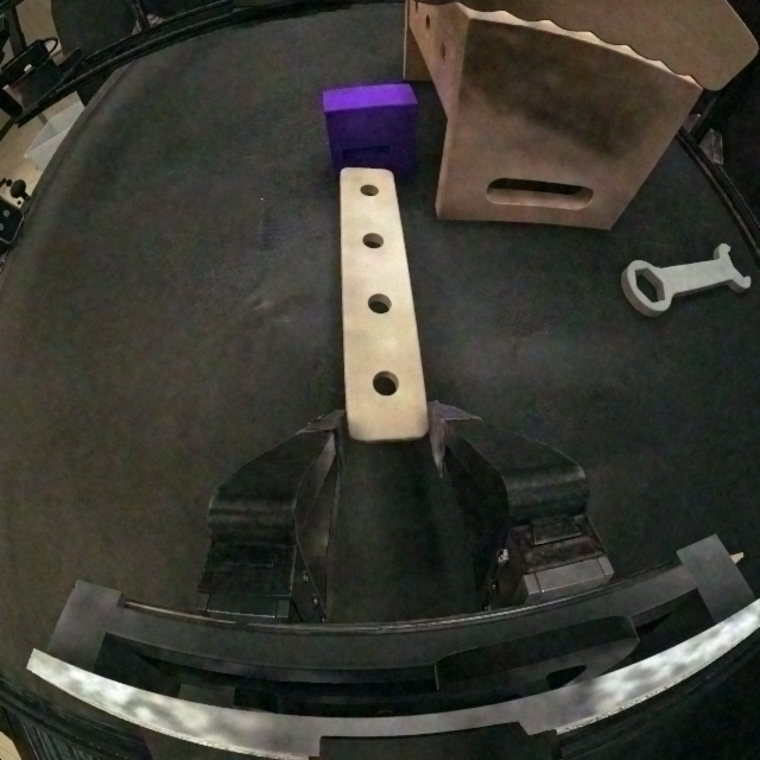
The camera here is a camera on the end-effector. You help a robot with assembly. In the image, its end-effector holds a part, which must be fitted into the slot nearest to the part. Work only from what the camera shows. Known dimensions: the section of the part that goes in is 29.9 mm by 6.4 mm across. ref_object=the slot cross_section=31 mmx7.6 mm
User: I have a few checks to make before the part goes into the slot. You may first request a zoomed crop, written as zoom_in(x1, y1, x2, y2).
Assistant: zoom_in(260, 110, 480, 330)
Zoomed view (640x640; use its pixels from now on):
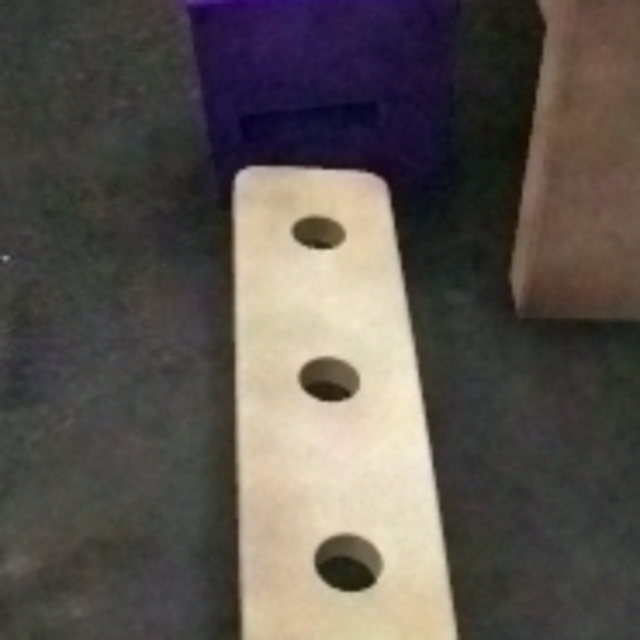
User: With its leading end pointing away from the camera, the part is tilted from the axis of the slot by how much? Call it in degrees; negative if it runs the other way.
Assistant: 3
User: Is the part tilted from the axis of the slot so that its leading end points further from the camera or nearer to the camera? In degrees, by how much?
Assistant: Further, 3 degrees
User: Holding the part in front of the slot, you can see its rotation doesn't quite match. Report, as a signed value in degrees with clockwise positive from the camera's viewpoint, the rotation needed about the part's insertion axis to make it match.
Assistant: -8 degrees
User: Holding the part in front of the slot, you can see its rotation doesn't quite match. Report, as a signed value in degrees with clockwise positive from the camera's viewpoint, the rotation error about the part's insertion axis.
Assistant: +8 degrees
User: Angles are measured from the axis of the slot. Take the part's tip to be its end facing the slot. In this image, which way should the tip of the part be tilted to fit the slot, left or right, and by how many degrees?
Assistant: Left, 3 degrees
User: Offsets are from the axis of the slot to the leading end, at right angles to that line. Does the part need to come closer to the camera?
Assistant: No.
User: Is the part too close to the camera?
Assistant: Yes.
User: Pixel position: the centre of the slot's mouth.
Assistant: (312, 120)
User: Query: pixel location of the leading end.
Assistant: (308, 177)
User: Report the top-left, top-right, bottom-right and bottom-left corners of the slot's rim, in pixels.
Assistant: (238, 116), (384, 100), (384, 127), (241, 142)
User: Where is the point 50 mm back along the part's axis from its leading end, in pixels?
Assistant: (323, 352)
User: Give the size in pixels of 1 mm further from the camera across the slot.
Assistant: 3.5
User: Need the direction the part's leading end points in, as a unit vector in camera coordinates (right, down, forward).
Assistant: [-0.07, -0.93, 0.35]
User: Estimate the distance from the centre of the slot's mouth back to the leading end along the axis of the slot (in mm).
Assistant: 23 mm
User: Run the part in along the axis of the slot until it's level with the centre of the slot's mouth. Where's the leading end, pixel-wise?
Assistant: (295, 112)
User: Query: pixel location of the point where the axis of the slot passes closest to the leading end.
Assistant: (326, 186)
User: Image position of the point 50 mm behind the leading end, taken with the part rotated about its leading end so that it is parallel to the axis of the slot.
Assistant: (342, 360)
